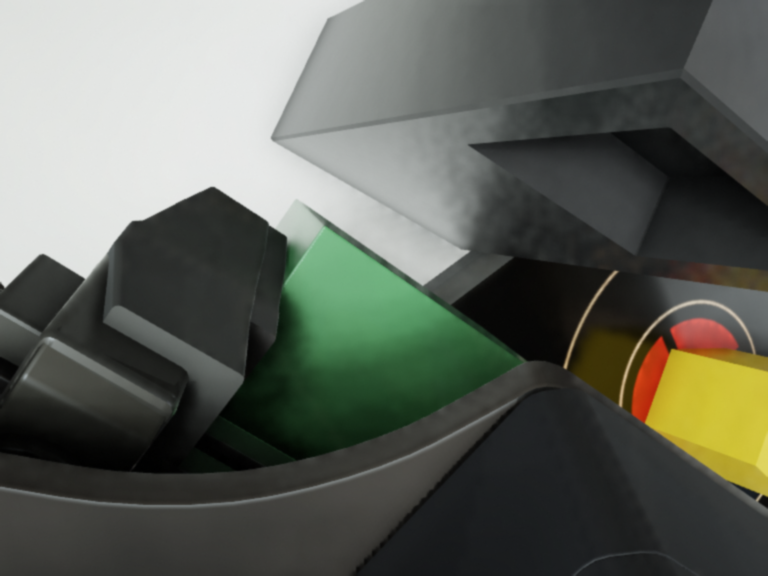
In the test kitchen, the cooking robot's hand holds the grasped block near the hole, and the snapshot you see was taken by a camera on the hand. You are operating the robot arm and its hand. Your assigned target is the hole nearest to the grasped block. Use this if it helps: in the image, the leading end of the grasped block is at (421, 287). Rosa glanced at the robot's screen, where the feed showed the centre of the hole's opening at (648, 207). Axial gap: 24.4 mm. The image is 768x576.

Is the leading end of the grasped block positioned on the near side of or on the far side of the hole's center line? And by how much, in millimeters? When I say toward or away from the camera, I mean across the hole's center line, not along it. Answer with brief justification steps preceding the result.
Leading end at (421, 287), hole at (648, 207)
Gap along the axis ≈ 24.4 mm
Pushed straight in, it lands at (492, 127)
Its miss has a component of 17.3 px to the near side
Scale that way ≈ 2.32 px/mm
Offset = 17.3 / 2.32 = 7.5 mm
=> Near side, 7.5 mm
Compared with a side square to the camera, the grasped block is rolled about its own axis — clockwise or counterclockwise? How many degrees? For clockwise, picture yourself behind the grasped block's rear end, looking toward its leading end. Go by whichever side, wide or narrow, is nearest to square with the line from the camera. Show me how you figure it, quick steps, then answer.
Across its leading end, its midline runs from (307, 208) to (524, 358)
Square to the camera, that would run from (308, 208) to (534, 366)
So it's rolled about 18° clockwise
=> Clockwise, 18 degrees
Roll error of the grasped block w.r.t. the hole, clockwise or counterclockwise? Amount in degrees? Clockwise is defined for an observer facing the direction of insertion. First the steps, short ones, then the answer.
Across its leading end, its midline runs from (307, 208) to (524, 358)
Matched to the hole, that would run from (313, 213) to (512, 350)
So it's rolled about 12° counterclockwise
=> Counterclockwise, 12 degrees
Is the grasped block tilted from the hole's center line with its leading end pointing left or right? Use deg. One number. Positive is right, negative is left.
+12
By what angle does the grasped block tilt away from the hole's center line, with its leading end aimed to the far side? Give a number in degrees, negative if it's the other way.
-6
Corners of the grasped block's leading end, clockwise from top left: (295, 197), (483, 327), (581, 401), (324, 224)
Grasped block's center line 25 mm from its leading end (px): (316, 436)
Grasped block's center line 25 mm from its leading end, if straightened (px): (344, 457)
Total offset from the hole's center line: 25.4 mm
